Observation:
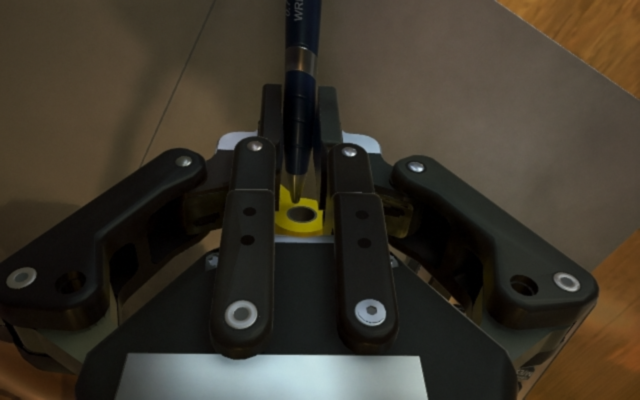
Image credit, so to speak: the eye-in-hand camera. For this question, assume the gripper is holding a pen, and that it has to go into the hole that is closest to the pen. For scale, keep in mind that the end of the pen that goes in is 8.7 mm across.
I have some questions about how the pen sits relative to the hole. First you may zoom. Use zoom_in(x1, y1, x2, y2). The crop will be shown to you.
zoom_in(230, 140, 340, 250)
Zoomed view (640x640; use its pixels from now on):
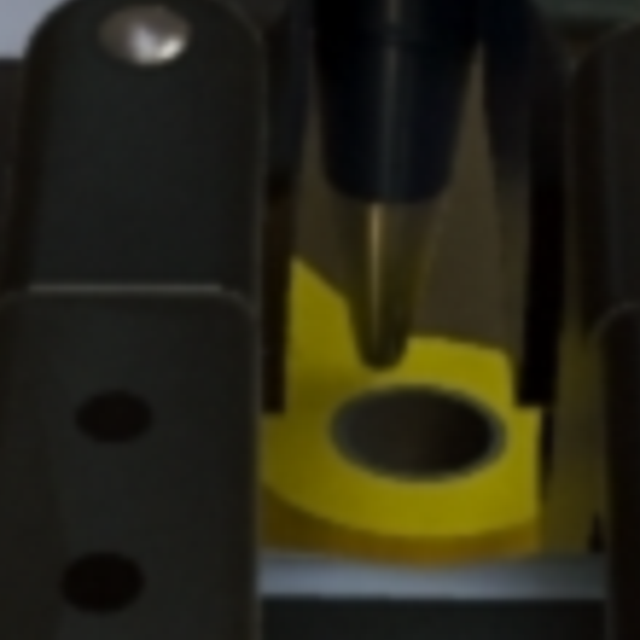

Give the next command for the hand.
Swing the pen's tail end 4 degrees away from the camera, pivoting on its leading end. Move the pen 0.28 cm right and 0.38 cm towards the camera. Then push it straight in.

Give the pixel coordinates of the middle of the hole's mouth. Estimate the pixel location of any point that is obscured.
(418, 432)

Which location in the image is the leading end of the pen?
(380, 360)

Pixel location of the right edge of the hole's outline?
(494, 436)

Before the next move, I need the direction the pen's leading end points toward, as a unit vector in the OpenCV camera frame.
[-0.06, 0.81, 0.59]

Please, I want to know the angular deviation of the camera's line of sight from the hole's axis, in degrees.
57 degrees

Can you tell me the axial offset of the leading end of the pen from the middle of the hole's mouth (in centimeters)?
0.30 cm

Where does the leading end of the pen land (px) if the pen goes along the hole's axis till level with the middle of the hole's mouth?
(378, 398)
